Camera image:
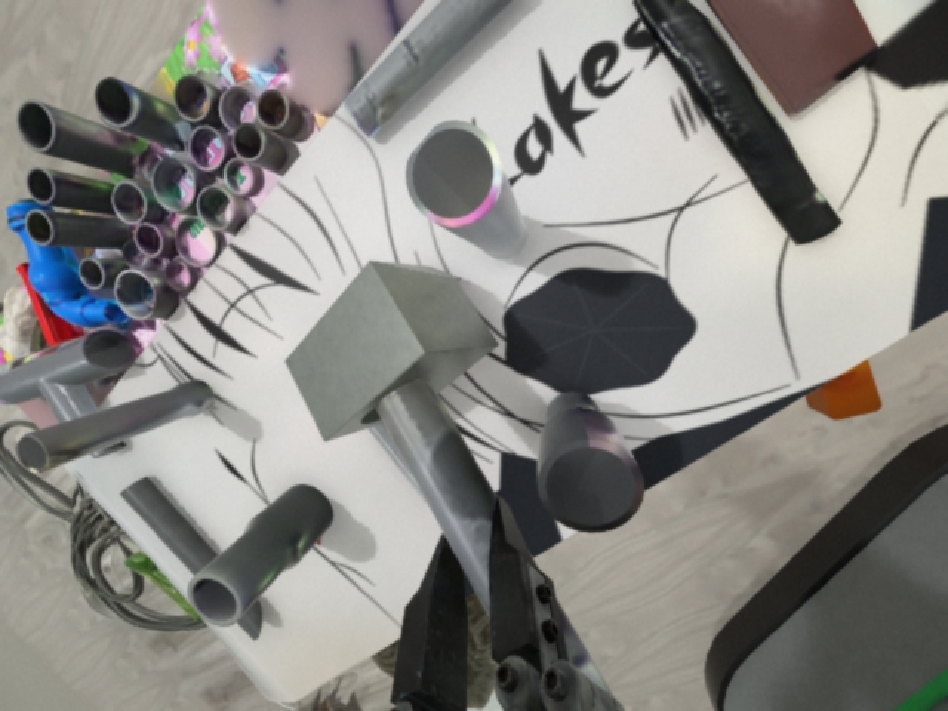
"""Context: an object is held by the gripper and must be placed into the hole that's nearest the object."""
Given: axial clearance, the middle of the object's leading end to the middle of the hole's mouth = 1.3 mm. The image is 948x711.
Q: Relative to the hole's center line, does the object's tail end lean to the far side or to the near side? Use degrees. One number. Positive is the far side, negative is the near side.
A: 1
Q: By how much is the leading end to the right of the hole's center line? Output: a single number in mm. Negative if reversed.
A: 7.7
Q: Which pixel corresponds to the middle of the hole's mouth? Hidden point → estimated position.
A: (390, 407)
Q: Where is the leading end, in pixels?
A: (402, 393)
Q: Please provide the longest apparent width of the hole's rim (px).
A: 66
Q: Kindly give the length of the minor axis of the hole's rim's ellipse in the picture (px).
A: 14
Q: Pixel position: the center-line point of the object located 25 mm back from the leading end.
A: (430, 443)
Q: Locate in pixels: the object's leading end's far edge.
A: (405, 399)
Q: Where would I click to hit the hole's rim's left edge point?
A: (361, 423)
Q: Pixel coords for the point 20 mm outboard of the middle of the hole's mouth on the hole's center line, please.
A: (410, 443)
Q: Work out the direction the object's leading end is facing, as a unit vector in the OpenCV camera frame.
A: [-0.52, -0.83, 0.22]
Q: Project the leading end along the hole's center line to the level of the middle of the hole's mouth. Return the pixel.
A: (401, 391)
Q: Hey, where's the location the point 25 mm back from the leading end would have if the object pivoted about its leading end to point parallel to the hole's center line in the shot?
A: (430, 442)
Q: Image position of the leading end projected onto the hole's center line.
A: (392, 409)
